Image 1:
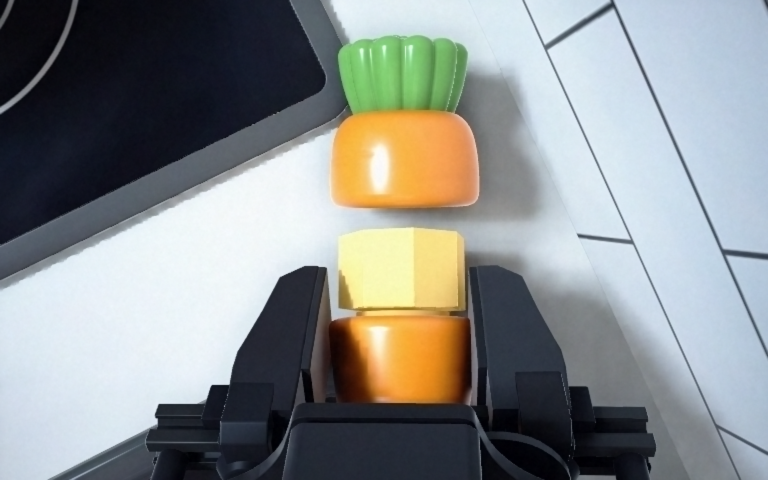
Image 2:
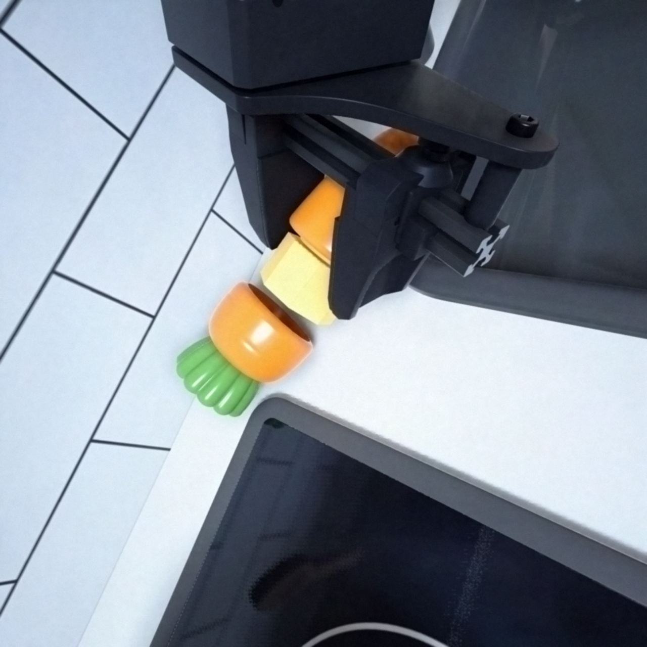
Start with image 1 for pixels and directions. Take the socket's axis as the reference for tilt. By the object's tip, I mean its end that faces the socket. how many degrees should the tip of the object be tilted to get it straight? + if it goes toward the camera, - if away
+12°

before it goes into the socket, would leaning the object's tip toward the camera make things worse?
no

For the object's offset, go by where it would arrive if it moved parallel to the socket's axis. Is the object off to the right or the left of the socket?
It's off to the left.
